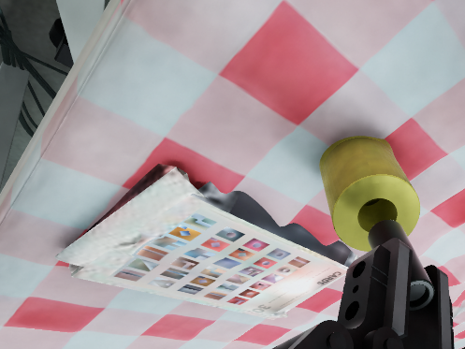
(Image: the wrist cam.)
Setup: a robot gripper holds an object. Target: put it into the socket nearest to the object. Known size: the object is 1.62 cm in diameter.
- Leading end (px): (386, 236)
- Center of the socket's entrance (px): (377, 216)
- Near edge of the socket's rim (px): (371, 200)
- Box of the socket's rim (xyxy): [357, 198, 397, 233]
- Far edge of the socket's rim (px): (384, 231)
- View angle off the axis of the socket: 34°
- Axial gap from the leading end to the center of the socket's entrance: 17.2 mm
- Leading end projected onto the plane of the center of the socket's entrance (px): (377, 215)
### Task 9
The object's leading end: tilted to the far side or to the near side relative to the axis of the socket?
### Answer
Far side
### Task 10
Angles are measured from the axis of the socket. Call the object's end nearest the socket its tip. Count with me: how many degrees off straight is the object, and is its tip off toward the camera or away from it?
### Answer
5 degrees, away from the camera.
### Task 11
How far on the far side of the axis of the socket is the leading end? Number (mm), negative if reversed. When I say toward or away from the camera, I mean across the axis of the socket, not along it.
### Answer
-0.4
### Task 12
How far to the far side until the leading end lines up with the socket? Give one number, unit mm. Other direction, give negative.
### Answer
0.4
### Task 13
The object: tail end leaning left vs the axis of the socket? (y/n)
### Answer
No
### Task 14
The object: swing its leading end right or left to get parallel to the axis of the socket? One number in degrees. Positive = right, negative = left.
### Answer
2
